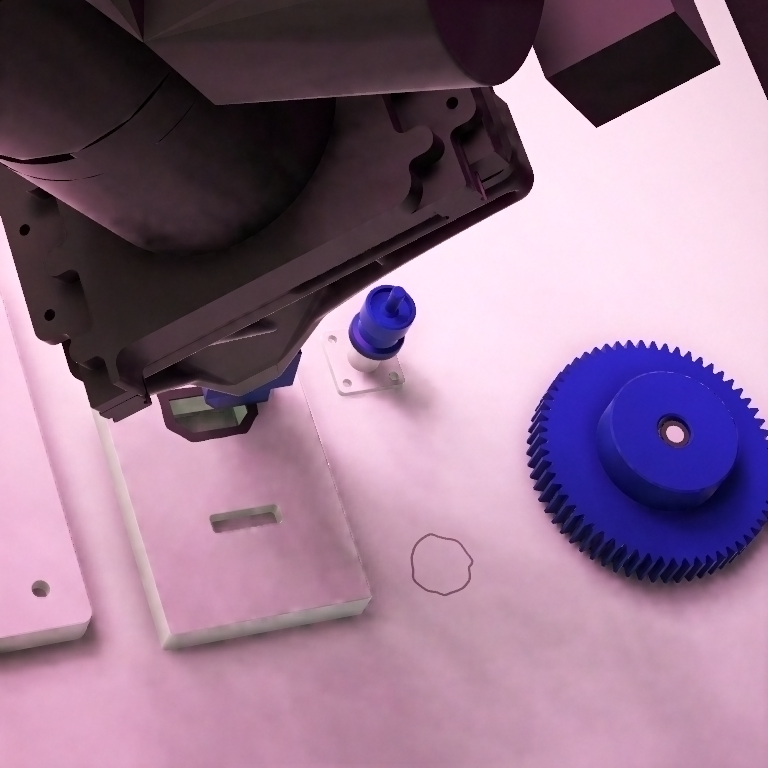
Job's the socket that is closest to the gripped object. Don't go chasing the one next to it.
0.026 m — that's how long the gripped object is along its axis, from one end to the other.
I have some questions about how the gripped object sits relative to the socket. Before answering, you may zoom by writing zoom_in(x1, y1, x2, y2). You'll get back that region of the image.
zoom_in(140, 320, 340, 520)
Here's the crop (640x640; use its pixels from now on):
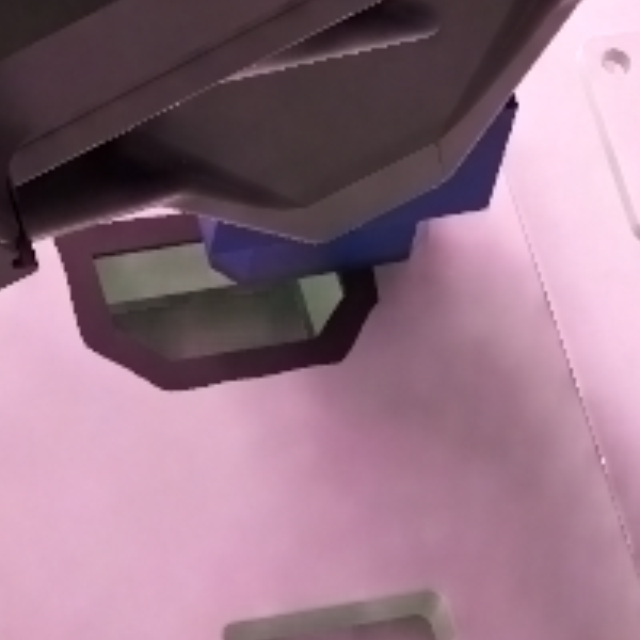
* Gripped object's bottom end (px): (313, 227)
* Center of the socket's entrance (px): (225, 293)
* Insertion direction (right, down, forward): [-0.27, 0.48, 0.83]
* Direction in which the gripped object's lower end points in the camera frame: [-0.16, 0.46, 0.87]
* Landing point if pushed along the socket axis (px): (306, 241)
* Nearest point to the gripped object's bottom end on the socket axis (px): (231, 279)

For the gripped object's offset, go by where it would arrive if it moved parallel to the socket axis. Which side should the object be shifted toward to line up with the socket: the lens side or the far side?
the lens side

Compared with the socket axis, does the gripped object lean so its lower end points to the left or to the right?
Right

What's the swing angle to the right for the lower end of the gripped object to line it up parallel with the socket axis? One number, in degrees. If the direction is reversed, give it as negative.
-5

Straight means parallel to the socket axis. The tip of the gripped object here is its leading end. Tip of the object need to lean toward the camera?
Yes
